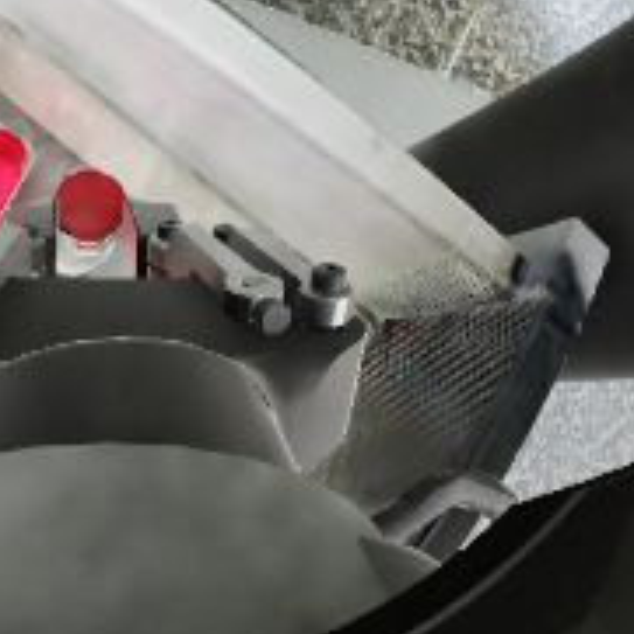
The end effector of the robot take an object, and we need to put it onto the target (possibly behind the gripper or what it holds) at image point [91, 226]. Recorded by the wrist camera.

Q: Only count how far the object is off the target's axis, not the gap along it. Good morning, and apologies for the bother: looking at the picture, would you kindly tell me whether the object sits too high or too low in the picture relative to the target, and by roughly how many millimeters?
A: Too high, by 5.2 mm
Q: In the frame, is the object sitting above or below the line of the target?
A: Above
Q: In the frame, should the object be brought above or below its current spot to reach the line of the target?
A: Below
